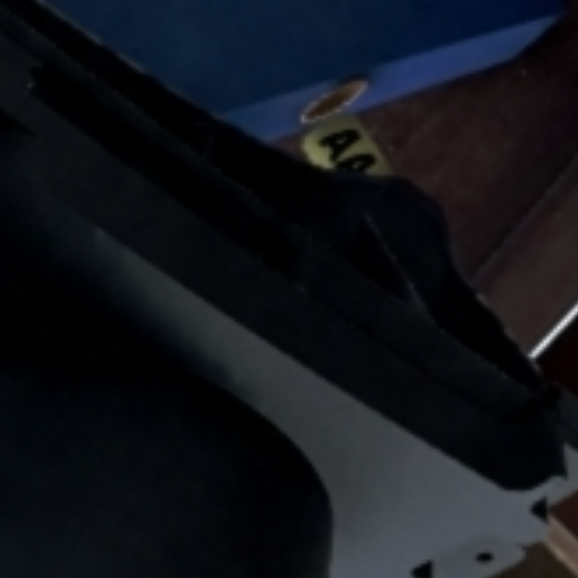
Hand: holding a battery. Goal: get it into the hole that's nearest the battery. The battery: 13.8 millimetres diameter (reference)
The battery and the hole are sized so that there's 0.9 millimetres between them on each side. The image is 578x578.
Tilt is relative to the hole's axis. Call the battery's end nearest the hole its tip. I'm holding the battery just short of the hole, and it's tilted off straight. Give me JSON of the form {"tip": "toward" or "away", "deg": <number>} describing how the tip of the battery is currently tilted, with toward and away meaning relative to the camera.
{"tip": "away", "deg": 8}

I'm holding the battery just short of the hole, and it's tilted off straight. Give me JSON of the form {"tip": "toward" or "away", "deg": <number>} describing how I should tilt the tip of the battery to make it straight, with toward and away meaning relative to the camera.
{"tip": "toward", "deg": 8}

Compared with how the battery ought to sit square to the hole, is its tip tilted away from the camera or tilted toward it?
Away from the camera

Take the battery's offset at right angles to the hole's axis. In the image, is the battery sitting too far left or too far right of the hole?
Left
